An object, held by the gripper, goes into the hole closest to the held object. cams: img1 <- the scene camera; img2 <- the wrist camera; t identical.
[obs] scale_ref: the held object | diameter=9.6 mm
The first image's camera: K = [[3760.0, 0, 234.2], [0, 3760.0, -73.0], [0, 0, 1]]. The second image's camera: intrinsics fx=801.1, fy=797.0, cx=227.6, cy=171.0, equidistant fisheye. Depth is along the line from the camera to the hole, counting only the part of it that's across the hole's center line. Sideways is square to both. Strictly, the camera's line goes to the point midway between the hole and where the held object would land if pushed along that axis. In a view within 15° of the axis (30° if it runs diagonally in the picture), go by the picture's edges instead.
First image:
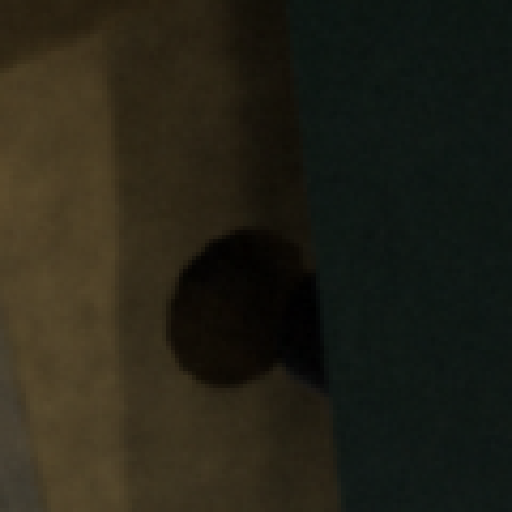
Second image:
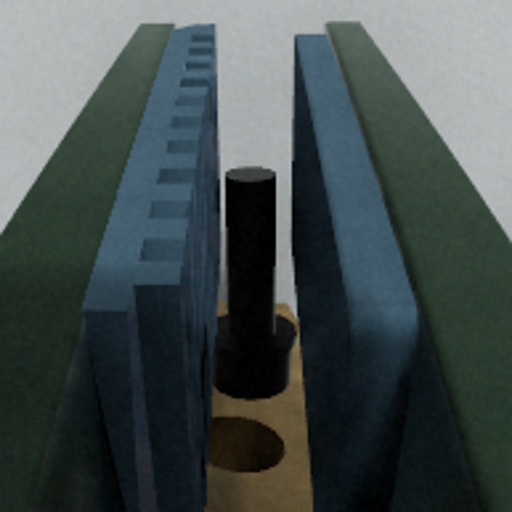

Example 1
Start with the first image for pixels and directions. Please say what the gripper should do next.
Swing the object's rear end 5° toward the bottom of the picture and 7° toward the viewer, pivoting on its leading end. Shift the object 2.1 mm toward the bottom of the picture and 1.5 mm away from the viewer. Then guide it straight in.
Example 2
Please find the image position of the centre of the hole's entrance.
(239, 308)
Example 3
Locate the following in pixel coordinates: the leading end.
(326, 324)
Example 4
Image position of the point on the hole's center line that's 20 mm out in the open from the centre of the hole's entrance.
(405, 414)
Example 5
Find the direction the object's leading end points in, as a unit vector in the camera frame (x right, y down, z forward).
[-0.64, -0.23, 0.73]
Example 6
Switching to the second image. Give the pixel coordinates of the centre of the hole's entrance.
(237, 443)
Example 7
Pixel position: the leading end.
(251, 379)
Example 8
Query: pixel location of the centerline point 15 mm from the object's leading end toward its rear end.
(250, 250)
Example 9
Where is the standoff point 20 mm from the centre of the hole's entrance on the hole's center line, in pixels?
(265, 290)
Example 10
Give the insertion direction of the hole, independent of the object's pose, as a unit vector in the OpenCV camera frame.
[-0.14, 0.95, 0.28]
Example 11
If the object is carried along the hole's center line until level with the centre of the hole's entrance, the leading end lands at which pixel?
(236, 456)
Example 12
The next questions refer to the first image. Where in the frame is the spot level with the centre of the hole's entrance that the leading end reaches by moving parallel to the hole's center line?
(241, 271)
